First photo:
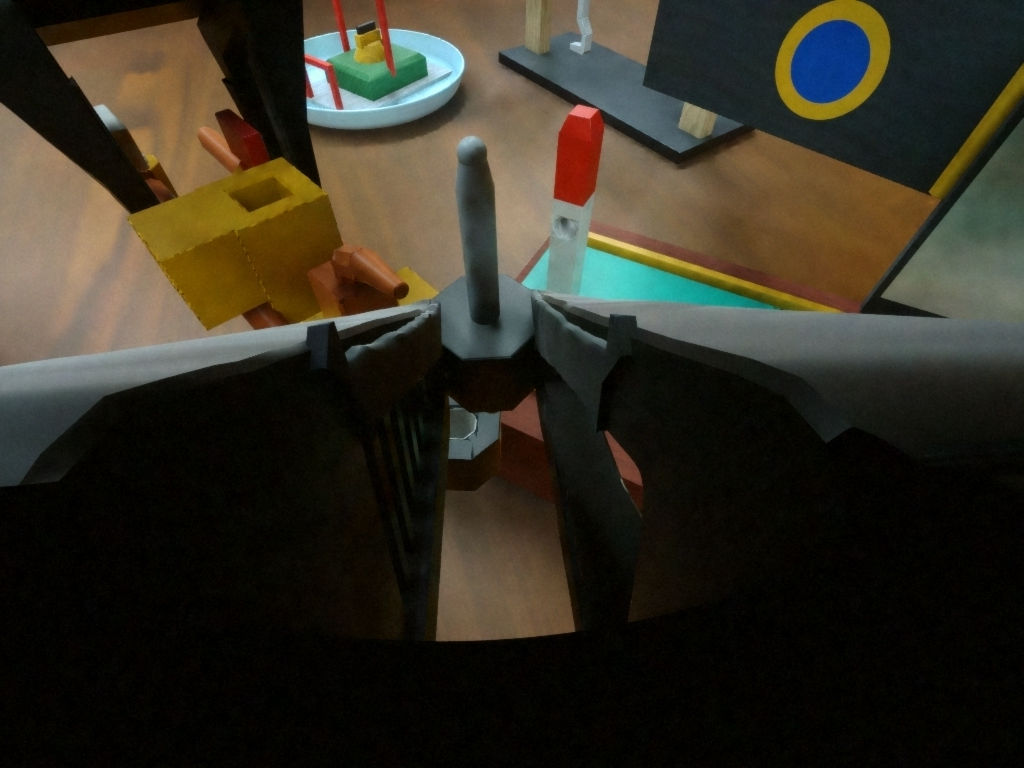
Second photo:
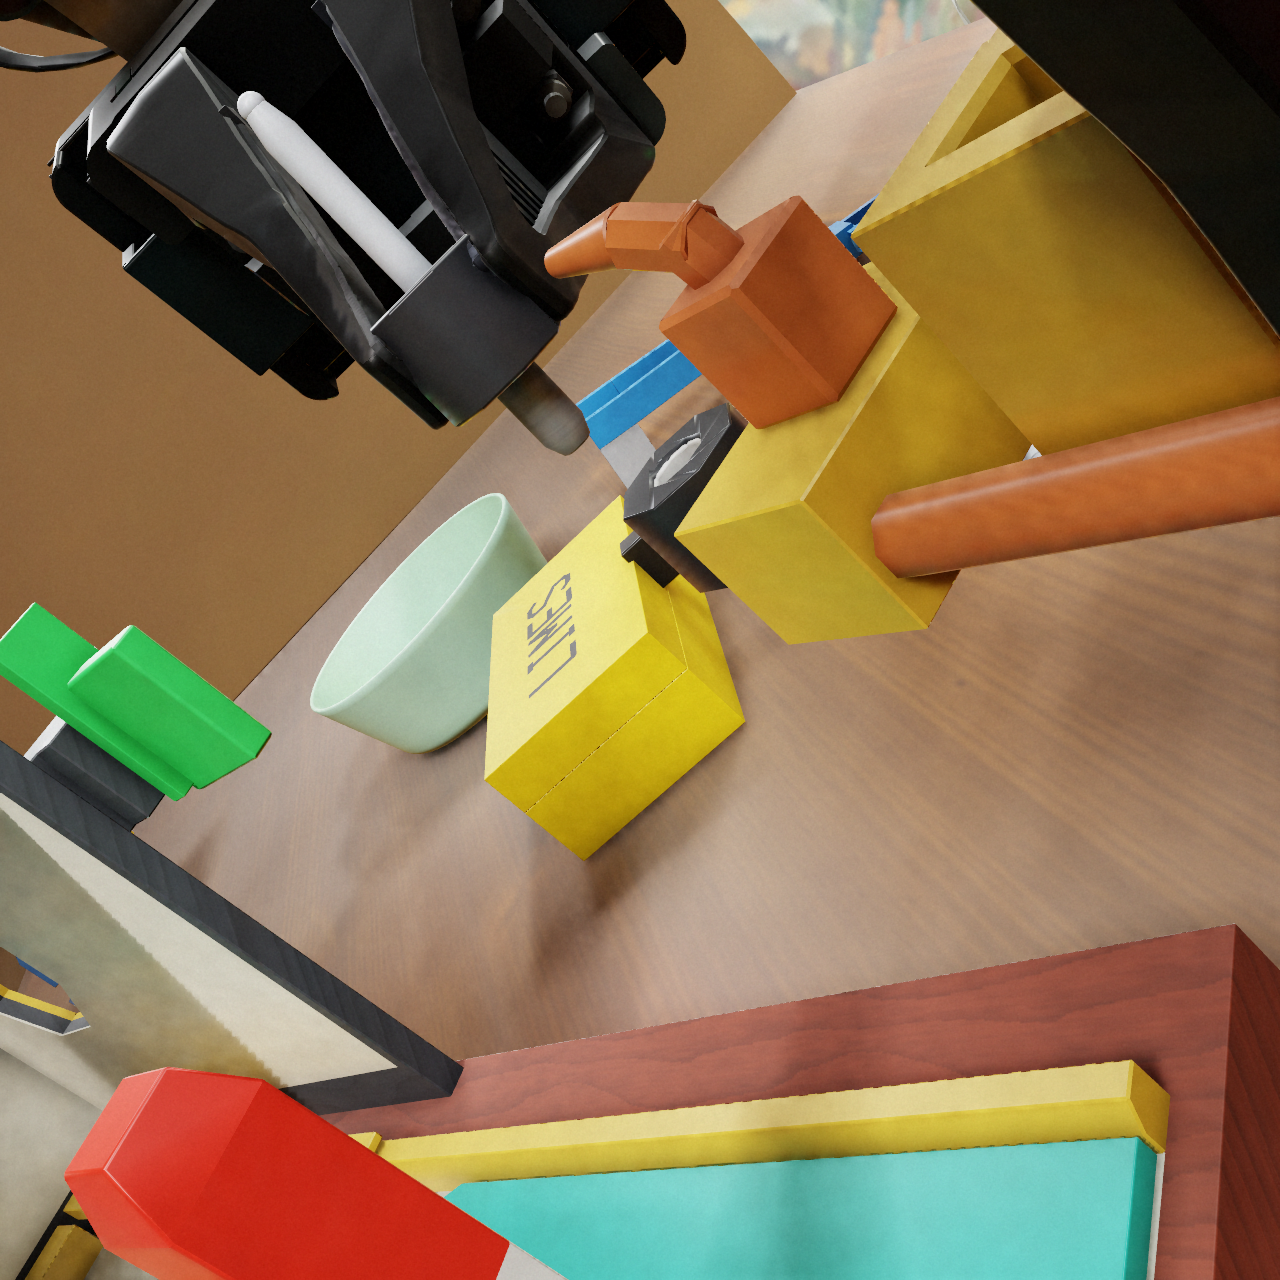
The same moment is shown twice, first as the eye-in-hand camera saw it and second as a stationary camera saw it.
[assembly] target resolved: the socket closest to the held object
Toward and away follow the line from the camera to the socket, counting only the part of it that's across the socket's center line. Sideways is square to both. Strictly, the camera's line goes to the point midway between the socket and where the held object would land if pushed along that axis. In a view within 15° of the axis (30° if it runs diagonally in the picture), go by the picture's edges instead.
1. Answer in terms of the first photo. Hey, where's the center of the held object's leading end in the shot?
[492, 404]
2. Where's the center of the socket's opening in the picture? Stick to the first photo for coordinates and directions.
[457, 422]
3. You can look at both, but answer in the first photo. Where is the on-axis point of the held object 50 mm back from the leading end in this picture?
[476, 213]
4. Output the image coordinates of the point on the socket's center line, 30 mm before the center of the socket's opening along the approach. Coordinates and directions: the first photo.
[445, 335]
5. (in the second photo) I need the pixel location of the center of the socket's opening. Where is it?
[674, 460]
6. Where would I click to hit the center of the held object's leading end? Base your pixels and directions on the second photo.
[578, 444]
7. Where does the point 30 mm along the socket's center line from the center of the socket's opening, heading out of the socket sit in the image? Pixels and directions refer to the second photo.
[515, 301]
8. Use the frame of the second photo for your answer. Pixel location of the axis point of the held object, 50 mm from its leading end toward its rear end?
[304, 160]
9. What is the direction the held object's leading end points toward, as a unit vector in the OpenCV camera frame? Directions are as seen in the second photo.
[0.68, 0.68, 0.29]
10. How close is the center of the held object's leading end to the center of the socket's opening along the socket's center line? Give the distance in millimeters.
10 mm
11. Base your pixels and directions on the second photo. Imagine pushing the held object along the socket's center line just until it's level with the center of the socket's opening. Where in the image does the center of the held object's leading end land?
[630, 494]
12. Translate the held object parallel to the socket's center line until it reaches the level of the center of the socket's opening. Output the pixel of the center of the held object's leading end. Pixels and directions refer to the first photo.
[493, 429]
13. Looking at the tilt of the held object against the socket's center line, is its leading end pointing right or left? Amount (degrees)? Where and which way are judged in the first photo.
right, 1°
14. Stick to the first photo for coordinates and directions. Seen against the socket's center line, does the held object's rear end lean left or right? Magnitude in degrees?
left, 1°
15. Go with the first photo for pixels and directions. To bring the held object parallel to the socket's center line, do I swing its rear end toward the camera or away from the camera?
away
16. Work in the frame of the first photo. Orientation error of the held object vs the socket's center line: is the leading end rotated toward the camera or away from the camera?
away
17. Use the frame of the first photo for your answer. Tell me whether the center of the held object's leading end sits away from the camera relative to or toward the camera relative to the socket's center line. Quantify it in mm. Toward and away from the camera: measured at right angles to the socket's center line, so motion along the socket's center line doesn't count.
toward, 3 mm
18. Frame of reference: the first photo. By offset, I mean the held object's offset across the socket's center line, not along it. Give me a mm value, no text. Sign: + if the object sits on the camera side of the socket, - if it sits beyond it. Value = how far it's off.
3
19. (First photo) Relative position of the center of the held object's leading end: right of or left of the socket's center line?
right
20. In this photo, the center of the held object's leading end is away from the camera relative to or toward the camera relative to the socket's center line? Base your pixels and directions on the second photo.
away
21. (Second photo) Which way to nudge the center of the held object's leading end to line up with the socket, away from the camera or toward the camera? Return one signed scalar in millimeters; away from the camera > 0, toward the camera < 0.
-4
